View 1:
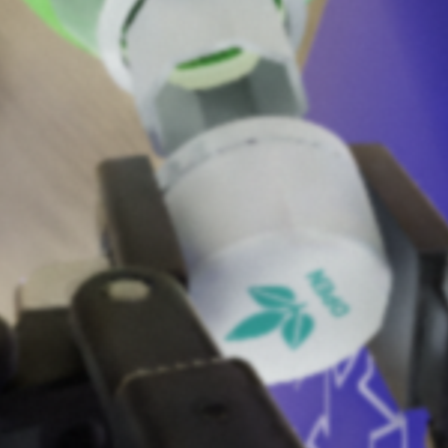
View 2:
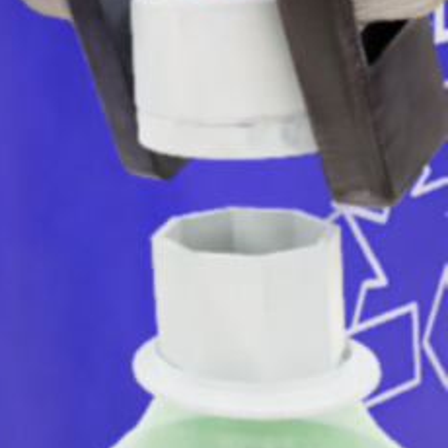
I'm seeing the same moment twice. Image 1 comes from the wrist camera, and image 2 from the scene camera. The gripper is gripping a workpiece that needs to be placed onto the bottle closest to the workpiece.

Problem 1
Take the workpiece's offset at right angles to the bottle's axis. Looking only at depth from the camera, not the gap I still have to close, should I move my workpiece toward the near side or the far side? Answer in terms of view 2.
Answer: Toward the near side.

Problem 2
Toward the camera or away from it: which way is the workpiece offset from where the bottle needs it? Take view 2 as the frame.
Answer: Away
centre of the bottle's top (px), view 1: [224, 109]
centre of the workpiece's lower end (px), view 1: [250, 198]
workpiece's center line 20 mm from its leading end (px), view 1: [279, 311]
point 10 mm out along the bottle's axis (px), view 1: [236, 157]
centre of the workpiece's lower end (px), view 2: [249, 135]
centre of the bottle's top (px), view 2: [244, 231]
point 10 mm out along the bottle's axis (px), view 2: [240, 160]
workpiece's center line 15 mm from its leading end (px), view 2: [242, 28]
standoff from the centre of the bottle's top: 12.1 mm
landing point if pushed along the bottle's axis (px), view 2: [254, 218]
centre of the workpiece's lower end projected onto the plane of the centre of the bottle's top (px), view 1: [235, 139]
